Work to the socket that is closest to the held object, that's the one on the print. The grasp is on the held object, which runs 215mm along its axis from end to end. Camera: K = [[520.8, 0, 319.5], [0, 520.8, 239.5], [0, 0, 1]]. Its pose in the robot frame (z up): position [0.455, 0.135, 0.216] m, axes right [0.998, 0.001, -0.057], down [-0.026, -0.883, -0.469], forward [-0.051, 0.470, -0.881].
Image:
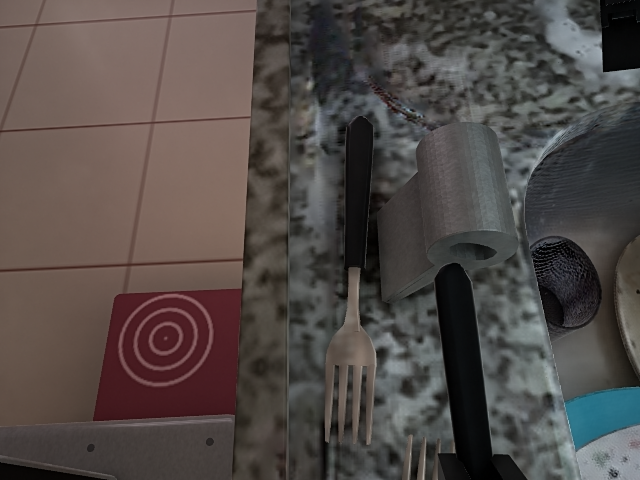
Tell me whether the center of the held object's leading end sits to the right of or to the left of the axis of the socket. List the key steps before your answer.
Leading end at [451, 267], socket at [472, 251]
Gap along the axis ≈ 7.0 mm
Pushed straight in, it lands at [449, 251]
Its miss has a component of 22.8 px left
Scale that way ≈ 2.54 px/mm
Offset = 22.8 / 2.54 = 9.0 mm
=> left
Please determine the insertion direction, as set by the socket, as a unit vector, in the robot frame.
[0.00, 1.00, 0.00]
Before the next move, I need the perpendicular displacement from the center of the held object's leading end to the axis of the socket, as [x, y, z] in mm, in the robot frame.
[9.4, 0.0, -0.7]
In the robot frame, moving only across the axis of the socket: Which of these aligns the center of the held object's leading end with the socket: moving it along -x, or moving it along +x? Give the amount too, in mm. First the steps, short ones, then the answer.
Move right ≈ 9.0 mm, along [0.97, 0.00, 0.23]
Move to the far side ≈ 2.9 mm, along [0.23, 0.00, -0.97]
x: 9.0 × 0.97 + 2.9 × 0.23 = 9.4 mm
=> 9.4 mm +x
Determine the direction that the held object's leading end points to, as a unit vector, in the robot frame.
[0.00, 1.00, 0.00]
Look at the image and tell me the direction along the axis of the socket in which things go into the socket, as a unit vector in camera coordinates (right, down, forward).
[0.00, -0.88, 0.47]
